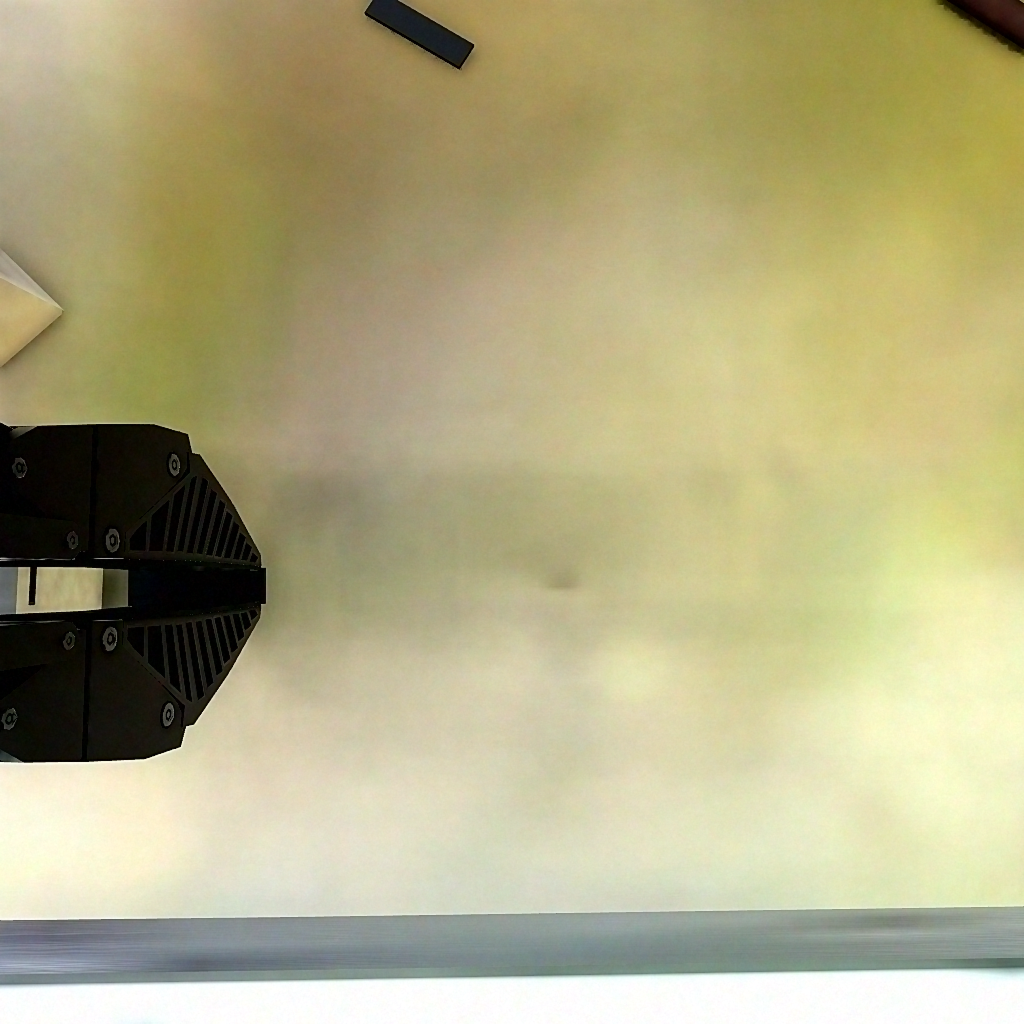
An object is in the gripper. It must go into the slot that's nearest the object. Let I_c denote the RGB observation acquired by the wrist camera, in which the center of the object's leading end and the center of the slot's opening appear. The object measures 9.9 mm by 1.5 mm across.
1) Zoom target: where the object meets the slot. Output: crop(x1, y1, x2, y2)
crop(0, 440, 360, 800)
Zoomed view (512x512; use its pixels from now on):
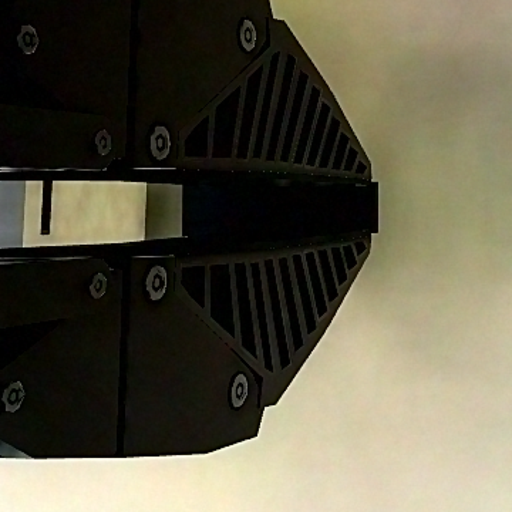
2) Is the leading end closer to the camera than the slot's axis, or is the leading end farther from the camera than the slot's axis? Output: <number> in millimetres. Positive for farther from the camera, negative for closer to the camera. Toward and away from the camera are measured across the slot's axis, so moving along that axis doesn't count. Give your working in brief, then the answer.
Leading end at x=183, y=210, slot at x=46, y=201
Gap along the axis ≈ 23.9 mm
Pushed straight in, it lands at x=58, y=210
Its miss has a component of 12.1 px farther from the camera
Scale that way ≈ 3.17 px/mm
Offset = 12.1 / 3.17 = 3.8 mm
So: 3.8
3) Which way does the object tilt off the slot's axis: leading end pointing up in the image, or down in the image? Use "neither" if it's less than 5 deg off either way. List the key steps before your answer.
Leading end at x=183, y=210
30 mm back along its center line: x=336, y=208
If it were straight, that would be at x=339, y=210
The difference has a component of 2.2 px up in the image
At about 5.18 px/mm, that's 2.2 / 5.18 = 0.4 mm
Its back end leans asin(0.4 / 30) = 1° that way, so its leading end points down in the image
So: neither
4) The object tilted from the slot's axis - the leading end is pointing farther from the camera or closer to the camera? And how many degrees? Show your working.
If it were straight, the object would be seen about 65° from end-on
It's seen about 61° from end-on
Its back end leans 65 - 61 = 4° closer to the camera, so its leading end points farther from the camera
So: farther, 4 deg
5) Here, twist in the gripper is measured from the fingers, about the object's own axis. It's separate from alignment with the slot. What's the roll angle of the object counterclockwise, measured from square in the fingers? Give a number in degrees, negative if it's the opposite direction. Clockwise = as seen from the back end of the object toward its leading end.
2
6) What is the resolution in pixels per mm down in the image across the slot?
5.3
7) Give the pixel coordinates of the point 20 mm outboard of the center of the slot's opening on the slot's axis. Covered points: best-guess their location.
x=153, y=201
